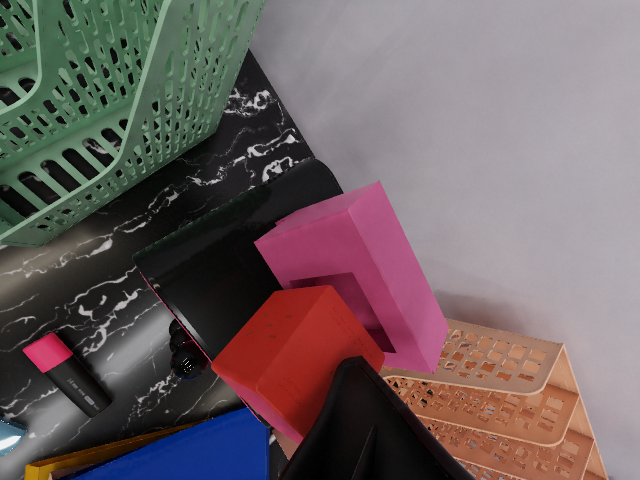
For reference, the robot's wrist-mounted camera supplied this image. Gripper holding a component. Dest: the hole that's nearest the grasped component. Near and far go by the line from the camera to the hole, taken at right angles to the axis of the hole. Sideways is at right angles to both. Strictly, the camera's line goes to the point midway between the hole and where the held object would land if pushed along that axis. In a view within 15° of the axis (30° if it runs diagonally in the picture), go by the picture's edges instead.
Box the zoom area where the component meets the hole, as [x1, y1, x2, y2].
[180, 210, 420, 450]
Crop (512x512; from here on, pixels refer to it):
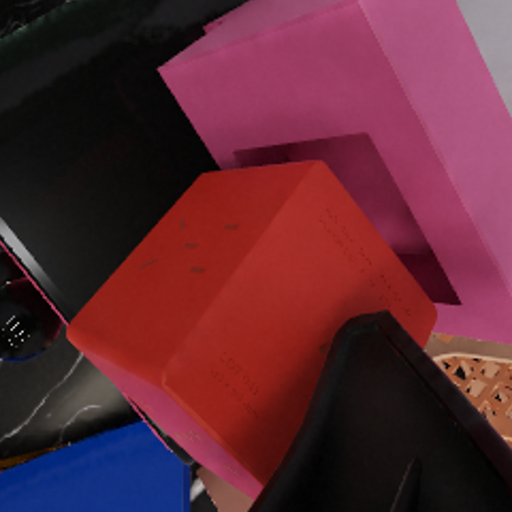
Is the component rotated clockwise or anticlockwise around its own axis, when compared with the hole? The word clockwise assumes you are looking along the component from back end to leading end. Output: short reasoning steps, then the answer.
Across its leading end, its midline runs from (256, 163) to (366, 298)
Matched to the hole, that would run from (259, 163) to (363, 298)
So it's rolled about 3° anticlockwise
Answer: Anticlockwise
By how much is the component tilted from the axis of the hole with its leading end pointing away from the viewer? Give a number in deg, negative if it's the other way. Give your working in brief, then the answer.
If it were straight, the component would be seen about 59° from end-on
It's seen about 66° from end-on
Its back end leans 66 - 59 = 7° away from the viewer, so its leading end points toward the viewer
Answer: -7
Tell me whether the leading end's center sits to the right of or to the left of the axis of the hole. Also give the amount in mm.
3.9 mm left
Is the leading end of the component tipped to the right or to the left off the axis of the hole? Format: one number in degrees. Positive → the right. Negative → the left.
-3
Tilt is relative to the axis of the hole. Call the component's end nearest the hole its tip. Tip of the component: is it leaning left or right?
Left.
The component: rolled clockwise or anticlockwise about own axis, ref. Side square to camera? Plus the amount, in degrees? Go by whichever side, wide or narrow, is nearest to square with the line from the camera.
33° clockwise
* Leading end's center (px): (314, 234)
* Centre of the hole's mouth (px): (338, 222)
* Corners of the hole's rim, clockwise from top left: (231, 151), (367, 132), (463, 306), (318, 288)
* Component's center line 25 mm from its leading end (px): (267, 305)
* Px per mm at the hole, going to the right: 3.3
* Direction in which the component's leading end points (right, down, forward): [0.53, -0.60, 0.60]
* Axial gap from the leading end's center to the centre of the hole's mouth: 8.7 mm
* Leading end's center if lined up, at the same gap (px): (324, 242)
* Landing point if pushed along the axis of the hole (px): (328, 214)
